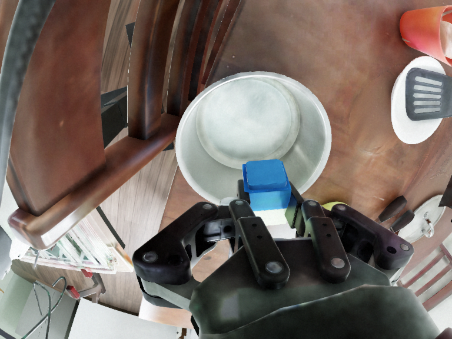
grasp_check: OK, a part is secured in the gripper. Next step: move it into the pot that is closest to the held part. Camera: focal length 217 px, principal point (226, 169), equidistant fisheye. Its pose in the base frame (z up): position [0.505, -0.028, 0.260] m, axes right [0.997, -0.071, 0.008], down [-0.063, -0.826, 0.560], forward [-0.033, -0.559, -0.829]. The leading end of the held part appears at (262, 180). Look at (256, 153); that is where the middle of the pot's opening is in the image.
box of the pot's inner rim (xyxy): [178, 75, 328, 209]
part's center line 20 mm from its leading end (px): (265, 198)
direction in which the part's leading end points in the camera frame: [0.00, -0.63, 0.78]
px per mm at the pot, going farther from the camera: 0.9
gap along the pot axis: 35.4 mm
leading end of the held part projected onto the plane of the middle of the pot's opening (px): (256, 158)

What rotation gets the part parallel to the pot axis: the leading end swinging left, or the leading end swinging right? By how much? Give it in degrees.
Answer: 2° left

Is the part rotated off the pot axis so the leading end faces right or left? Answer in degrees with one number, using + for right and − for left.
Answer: 2

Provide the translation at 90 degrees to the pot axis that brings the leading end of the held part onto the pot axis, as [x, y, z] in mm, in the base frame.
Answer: [-0.5, 6.0, 0.0]

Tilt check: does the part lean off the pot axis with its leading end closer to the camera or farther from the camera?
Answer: closer

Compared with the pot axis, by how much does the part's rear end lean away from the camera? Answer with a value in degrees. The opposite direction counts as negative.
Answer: 5

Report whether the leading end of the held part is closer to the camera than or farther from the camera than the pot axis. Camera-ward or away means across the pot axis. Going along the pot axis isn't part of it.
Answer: farther

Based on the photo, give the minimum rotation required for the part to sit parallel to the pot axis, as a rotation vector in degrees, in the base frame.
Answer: [-5, 1, 0]

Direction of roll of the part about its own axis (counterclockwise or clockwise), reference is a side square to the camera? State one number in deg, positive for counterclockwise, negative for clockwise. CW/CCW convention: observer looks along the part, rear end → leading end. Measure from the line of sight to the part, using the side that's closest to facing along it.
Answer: -8

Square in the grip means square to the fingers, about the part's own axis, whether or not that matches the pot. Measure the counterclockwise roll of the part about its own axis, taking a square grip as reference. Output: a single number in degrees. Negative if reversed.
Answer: 8

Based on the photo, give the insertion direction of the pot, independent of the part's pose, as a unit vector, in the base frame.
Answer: [0.00, 0.00, -1.00]
